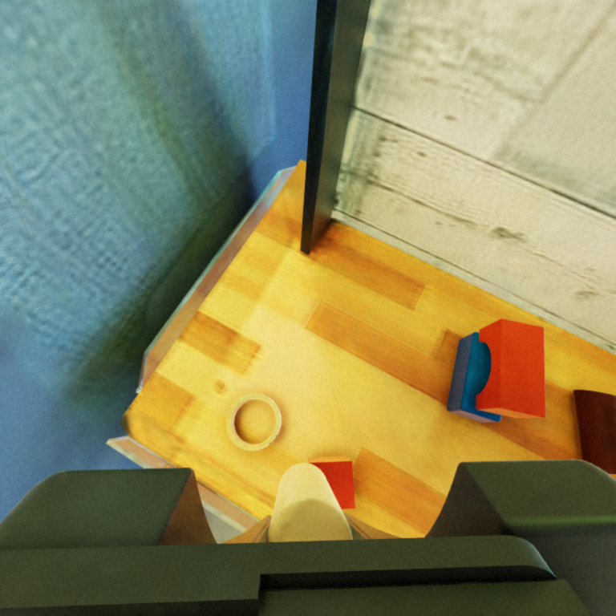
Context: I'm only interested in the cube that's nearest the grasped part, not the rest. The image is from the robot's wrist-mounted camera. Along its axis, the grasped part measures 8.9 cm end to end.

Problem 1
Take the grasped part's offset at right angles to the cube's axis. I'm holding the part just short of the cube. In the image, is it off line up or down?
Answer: up
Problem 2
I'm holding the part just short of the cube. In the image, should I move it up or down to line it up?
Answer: down
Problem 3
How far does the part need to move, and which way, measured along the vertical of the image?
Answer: 2.0 mm toward the bottom
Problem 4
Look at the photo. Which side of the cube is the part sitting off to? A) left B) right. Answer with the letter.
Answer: A
